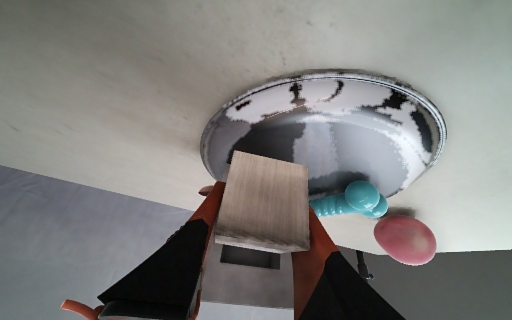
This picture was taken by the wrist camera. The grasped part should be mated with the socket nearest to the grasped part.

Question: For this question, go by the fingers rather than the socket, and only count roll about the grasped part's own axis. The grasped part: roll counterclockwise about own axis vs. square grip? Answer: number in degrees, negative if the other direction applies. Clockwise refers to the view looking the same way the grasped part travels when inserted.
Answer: -1

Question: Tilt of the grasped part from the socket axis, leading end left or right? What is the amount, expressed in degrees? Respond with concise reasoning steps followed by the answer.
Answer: Leading end at (252, 214)
30 mm back along its center line: (261, 203)
If it were straight, that would be at (263, 201)
The difference has a component of 2.1 px left
At about 1.5 px/mm, that's 2.1 / 1.5 = 1.4 mm
Its tail end leans asin(1.4 / 30) = 3° that way, so its leading end points right
Final answer: right, 3 degrees

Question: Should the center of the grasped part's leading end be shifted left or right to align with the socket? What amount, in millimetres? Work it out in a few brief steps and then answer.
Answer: Leading end at (252, 214), socket at (253, 232)
Gap along the axis ≈ 28.0 mm
Pushed straight in, it lands at (245, 222)
Its miss has a component of 8.3 px left
Scale that way ≈ 1.07 px/mm
Offset = 8.3 / 1.07 = 7.8 mm
Final answer: right, 7.8 mm

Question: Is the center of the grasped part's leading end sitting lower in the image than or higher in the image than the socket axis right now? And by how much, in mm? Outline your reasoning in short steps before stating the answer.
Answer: Leading end at (252, 214), socket at (253, 232)
Gap along the axis ≈ 28.0 mm
Pushed straight in, it lands at (245, 222)
Its miss has a component of 10.2 px up in the image
Scale that way ≈ 1.16 px/mm
Offset = 10.2 / 1.16 = 8.8 mm
Final answer: higher, 8.8 mm

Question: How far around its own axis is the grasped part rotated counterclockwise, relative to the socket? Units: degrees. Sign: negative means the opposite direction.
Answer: -1
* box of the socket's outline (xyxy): [219, 200, 281, 269]
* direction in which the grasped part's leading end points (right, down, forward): [-0.19, 0.49, 0.85]
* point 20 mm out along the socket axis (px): (259, 228)
